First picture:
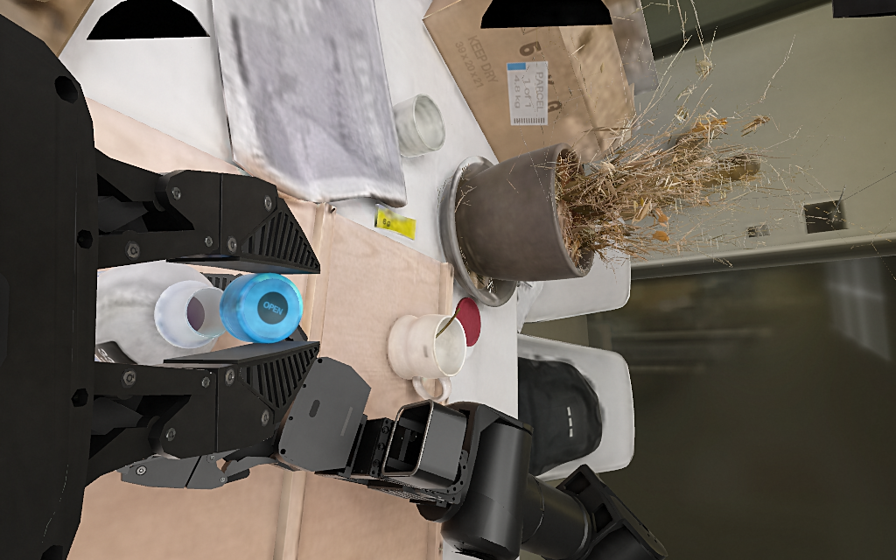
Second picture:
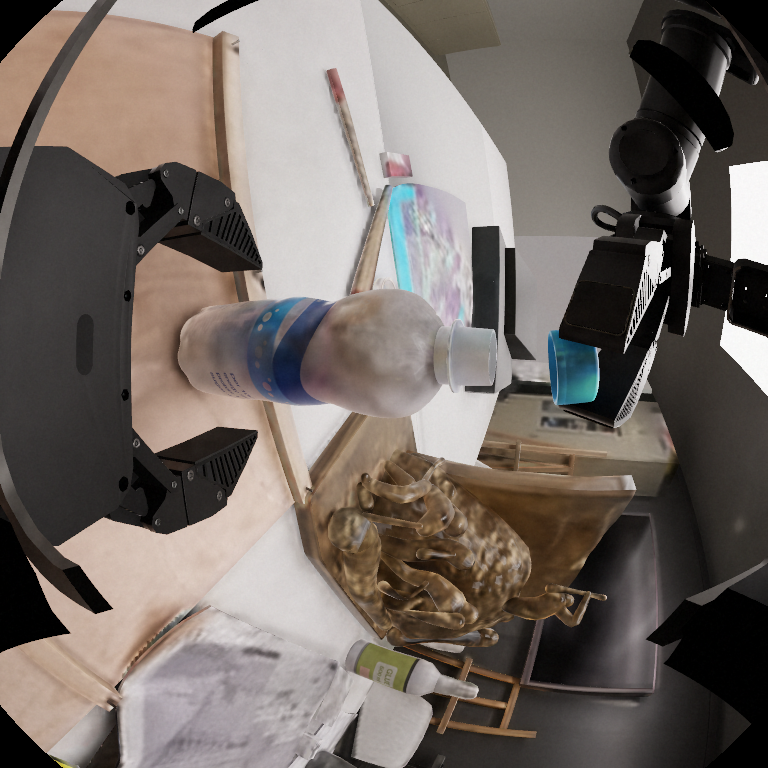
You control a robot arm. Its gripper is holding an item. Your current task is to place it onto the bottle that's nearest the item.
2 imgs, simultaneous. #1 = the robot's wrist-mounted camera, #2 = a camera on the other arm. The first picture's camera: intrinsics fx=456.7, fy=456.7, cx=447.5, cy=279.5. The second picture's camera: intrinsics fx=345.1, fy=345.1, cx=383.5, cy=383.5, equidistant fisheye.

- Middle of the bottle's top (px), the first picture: (209, 312)
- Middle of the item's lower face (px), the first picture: (254, 307)
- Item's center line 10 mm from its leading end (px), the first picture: (265, 307)
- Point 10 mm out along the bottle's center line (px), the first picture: (222, 311)
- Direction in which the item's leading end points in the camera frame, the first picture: [-0.76, 0.03, 0.65]
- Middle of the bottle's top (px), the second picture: (492, 357)
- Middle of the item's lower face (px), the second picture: (552, 367)
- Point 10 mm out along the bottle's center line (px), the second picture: (515, 358)
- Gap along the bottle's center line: 26.6 mm
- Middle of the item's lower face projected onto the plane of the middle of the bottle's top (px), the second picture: (491, 364)
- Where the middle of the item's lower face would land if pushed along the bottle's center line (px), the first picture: (220, 311)

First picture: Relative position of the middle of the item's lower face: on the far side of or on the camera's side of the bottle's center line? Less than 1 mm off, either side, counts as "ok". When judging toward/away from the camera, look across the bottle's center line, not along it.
Far side

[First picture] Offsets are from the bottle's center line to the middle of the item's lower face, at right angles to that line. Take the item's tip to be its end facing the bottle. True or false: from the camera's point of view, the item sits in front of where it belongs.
False

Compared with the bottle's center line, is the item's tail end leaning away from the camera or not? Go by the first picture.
No

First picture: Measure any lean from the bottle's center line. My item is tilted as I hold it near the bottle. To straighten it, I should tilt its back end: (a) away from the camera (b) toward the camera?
a

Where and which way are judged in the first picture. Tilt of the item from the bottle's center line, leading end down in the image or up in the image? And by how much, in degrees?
3° up

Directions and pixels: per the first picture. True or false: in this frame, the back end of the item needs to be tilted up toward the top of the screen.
True

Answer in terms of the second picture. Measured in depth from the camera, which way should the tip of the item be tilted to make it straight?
Away from the camera

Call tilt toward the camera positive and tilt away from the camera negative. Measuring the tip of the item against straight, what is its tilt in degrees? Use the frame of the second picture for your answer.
+5°
